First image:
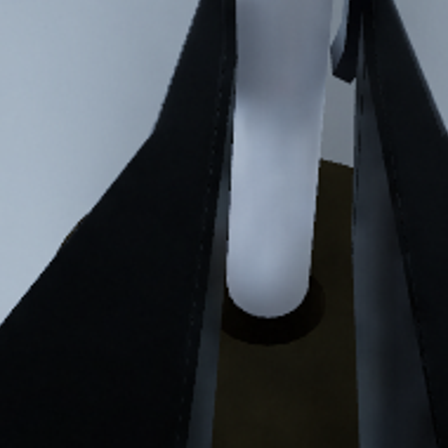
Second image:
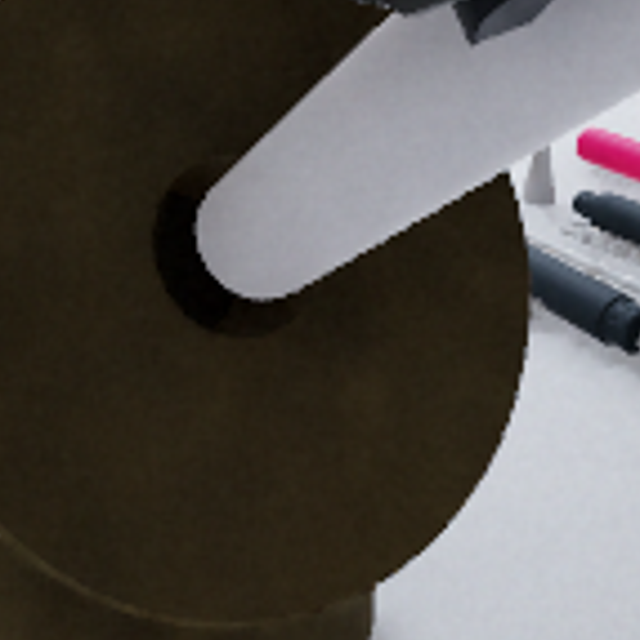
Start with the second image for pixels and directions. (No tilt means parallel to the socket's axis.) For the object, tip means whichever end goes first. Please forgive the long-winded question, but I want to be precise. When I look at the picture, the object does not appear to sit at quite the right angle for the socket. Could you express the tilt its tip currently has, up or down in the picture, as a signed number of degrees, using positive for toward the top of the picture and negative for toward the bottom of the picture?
-9°
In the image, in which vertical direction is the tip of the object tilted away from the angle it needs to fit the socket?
Down
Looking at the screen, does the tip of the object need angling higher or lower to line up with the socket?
Higher
